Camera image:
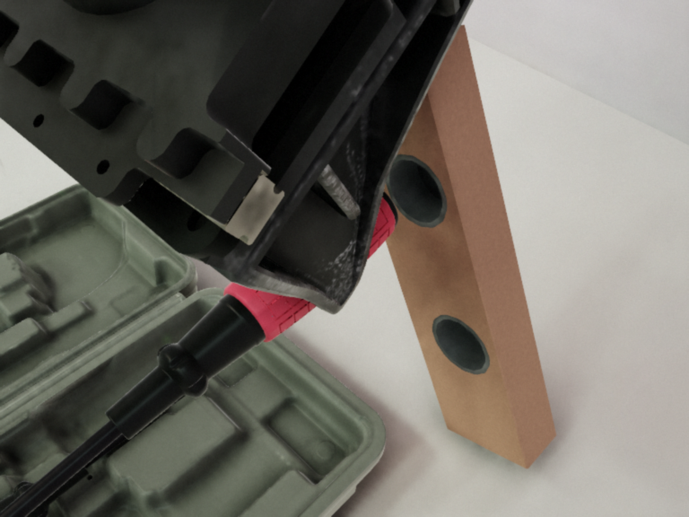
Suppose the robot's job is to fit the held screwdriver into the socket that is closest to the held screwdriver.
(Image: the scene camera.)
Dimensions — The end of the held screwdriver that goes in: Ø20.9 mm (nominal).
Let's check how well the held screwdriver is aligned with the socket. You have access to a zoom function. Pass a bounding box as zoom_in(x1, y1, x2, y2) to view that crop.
zoom_in(160, 90, 500, 430)
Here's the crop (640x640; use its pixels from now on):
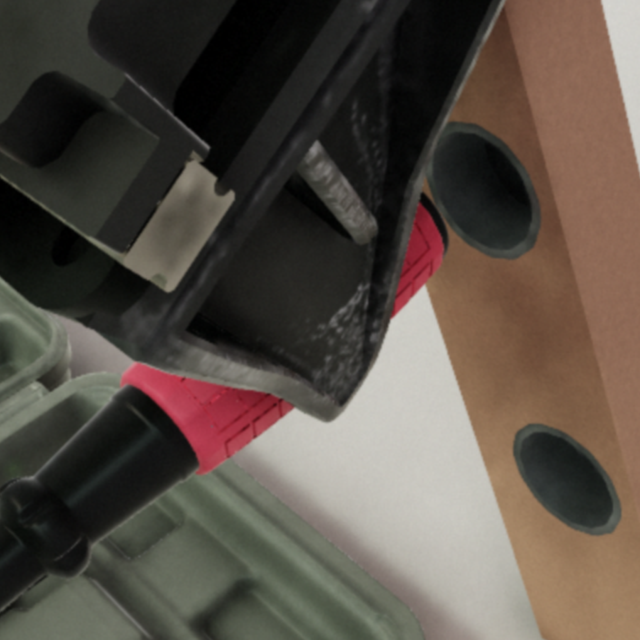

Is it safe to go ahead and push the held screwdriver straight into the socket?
No. Tilt the held screwdriver's rear end 6.0° toward the top of the picture and 3.7° toward the viewer, pivoting on its leading end. Shift the held screwdriver 3.3 mm toward the bottom of the picture and 1.7 mm toward the viewer. Then guide it straight in.

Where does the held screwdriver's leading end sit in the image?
(414, 212)

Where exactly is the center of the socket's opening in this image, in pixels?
(480, 192)

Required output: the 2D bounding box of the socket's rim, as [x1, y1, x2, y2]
[432, 132, 532, 249]

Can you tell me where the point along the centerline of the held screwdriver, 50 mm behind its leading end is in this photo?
(190, 402)

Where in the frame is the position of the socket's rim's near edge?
(516, 168)

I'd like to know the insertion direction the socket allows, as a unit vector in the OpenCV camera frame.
[0.72, -0.50, 0.48]

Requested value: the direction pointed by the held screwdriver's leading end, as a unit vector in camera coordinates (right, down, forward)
[0.69, -0.60, 0.41]

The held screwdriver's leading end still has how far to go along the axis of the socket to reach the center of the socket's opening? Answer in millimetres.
12.3 mm

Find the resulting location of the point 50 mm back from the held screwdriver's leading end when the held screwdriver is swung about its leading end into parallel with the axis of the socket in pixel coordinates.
(174, 370)

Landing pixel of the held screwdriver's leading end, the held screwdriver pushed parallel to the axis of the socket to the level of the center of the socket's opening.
(464, 179)
